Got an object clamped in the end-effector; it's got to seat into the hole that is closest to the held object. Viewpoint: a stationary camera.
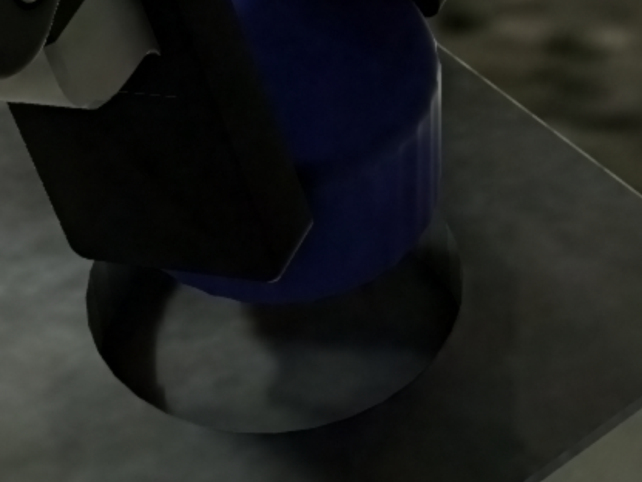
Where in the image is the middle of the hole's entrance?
[273, 286]
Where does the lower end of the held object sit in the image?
[275, 176]
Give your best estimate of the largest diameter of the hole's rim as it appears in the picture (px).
379
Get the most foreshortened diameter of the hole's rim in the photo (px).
280
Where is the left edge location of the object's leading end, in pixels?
[111, 190]
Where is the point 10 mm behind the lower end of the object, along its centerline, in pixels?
[273, 104]
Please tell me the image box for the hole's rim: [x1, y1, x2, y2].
[85, 149, 463, 433]
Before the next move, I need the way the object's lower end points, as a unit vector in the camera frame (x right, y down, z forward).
[0.07, 0.64, 0.77]
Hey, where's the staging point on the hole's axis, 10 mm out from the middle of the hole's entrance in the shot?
[264, 214]
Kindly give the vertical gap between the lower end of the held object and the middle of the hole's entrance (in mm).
7.3
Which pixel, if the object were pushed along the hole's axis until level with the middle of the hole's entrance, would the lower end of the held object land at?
[281, 229]
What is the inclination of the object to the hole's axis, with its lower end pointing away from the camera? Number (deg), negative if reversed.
2.5
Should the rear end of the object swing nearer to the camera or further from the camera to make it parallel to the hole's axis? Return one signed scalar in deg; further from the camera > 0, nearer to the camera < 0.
2.5
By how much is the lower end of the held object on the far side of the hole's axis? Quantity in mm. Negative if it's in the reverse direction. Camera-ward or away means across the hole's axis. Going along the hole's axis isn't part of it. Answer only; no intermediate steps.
7.1
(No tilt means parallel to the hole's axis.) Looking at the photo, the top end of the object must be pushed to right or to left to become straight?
left
